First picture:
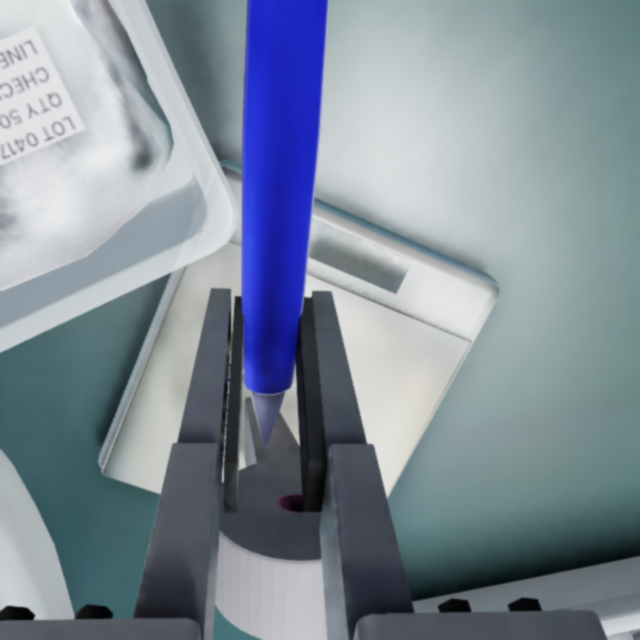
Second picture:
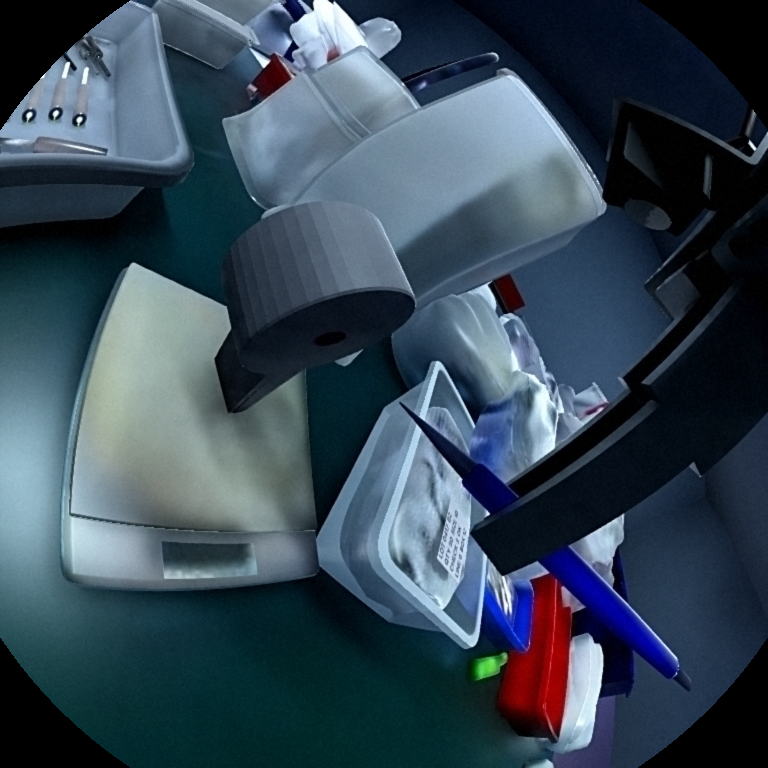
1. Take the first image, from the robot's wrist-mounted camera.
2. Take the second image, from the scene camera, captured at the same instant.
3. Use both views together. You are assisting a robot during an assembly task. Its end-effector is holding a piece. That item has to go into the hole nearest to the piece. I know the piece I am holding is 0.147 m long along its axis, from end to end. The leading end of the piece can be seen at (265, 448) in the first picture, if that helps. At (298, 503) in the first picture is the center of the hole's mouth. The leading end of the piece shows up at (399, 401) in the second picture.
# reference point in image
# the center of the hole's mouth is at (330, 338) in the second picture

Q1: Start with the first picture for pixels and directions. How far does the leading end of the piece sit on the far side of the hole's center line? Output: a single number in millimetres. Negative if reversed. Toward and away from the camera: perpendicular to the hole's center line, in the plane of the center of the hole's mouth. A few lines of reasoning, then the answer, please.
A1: The first picture: leading end at (265, 448), hole at (298, 503)
The second picture: leading end at (399, 401), hole at (330, 338)
Let g be the gap along the axis, d the offset away from the first picture's camera, and s the offset to the right in the first picture
s ≈ -9.1 mm
In the first picture it looks 12.9 mm out along the axis: 0.82 g + 0.57 d + 0.02 s = 12.9
In the second picture it looks 11.1 mm across the axis (right is positive): -0.84 d - 0.54 s = 11.1
Solving: g = 21.1 mm, d = -7.4 mm
=> -7.4
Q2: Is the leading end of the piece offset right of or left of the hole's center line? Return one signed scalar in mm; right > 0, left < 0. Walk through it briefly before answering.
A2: Leading end at (265, 448), hole at (298, 503)
Gap along the axis ≈ 20.9 mm
Pushed straight in, it lands at (263, 519)
Its miss has a component of 34.5 px left
Scale that way ≈ 3.81 px/mm
Offset = 34.5 / 3.81 = 9.1 mm
=> -9.1
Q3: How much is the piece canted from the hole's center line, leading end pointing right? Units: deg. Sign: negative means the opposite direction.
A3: -2
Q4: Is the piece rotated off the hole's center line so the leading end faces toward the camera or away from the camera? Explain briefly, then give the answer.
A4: If it were straight, the piece would be seen about 60° from end-on
It's seen about 33° from end-on
Its back end leans 60 - 33 = 27° toward the camera, so its leading end points away from the camera
=> away
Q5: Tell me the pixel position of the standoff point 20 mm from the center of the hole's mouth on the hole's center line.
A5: (301, 437)
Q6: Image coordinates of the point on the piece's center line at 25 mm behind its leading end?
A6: (268, 386)
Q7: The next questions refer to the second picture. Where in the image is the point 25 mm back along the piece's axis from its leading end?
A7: (469, 470)
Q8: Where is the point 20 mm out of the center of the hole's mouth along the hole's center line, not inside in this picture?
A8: (357, 412)
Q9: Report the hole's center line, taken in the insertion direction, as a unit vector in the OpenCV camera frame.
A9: [-0.35, -0.93, 0.12]
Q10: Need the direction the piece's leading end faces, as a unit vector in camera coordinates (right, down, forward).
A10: [-0.67, -0.66, 0.34]
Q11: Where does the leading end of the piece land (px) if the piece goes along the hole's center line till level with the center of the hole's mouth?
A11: (371, 329)
